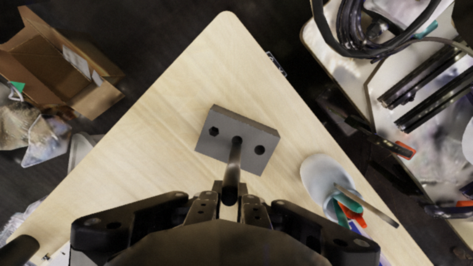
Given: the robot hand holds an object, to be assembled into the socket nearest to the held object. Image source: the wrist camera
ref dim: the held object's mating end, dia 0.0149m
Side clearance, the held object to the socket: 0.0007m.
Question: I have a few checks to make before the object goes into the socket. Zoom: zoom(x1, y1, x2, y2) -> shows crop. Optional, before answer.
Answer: zoom(190, 90, 290, 190)
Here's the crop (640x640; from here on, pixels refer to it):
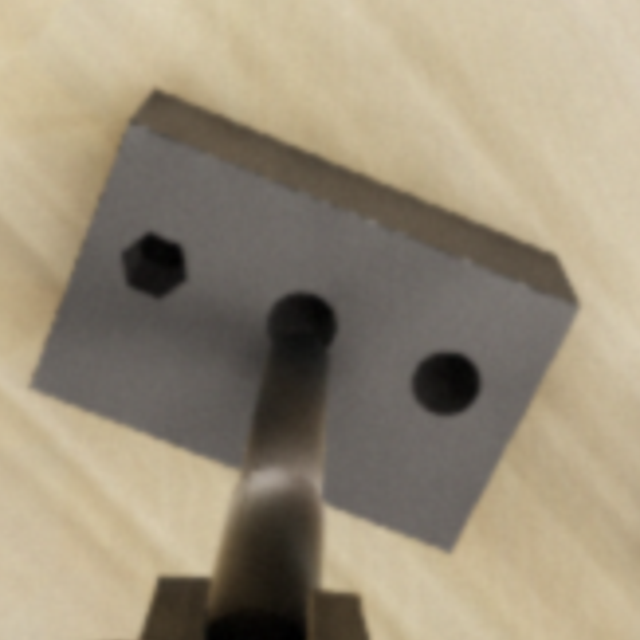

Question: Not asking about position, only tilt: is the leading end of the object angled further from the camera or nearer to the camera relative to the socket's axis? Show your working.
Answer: Leading end at (297, 362)
50 mm back along its center line: (285, 445)
If it were straight, that would be at (285, 462)
The difference has a component of 17.2 px nearer to the camera
At about 4.64 px/mm, that's 17.2 / 4.64 = 3.7 mm
Its tail end leans asin(3.7 / 50) = 4° that way, so its leading end points further from the camera
=> further

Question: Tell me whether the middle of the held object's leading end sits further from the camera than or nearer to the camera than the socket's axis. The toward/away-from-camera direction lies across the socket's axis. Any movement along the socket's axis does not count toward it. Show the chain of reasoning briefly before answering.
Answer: Leading end at (297, 362), socket at (301, 325)
Gap along the axis ≈ 5.1 mm
Pushed straight in, it lands at (298, 353)
Its miss has a component of 28.2 px further from the camera
Scale that way ≈ 3.96 px/mm
Offset = 28.2 / 3.96 = 7.1 mm
=> further

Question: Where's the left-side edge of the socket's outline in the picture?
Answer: (266, 321)

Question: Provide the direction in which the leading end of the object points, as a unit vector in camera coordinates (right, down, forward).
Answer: [0.04, -0.25, 0.97]
